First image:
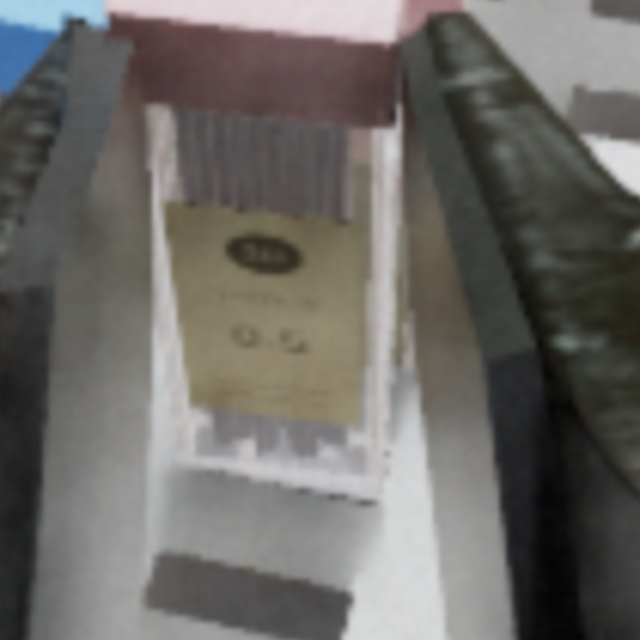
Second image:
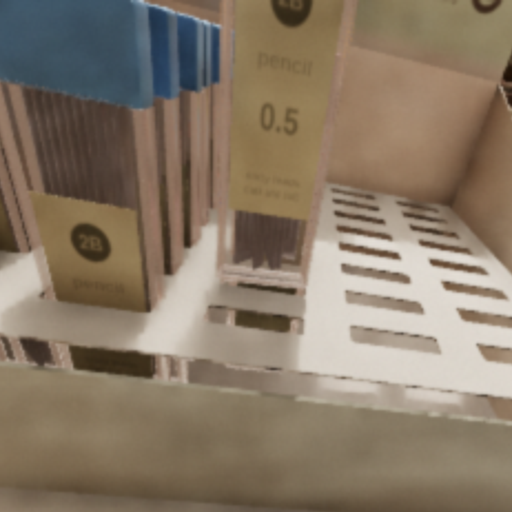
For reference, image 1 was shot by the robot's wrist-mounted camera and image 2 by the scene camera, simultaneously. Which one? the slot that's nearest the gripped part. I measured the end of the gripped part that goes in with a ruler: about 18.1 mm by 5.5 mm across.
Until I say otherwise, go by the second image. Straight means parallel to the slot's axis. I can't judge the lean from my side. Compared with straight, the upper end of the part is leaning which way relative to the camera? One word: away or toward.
toward
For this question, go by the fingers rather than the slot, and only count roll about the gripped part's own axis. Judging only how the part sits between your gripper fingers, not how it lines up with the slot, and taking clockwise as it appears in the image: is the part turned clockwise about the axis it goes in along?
Yes
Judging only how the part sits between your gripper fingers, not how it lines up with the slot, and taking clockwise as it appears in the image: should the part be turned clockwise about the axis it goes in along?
No
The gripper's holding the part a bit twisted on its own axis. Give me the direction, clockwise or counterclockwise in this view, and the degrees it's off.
Clockwise, 10.8°
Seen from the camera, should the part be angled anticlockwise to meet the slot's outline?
No
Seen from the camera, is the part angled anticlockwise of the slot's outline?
Yes
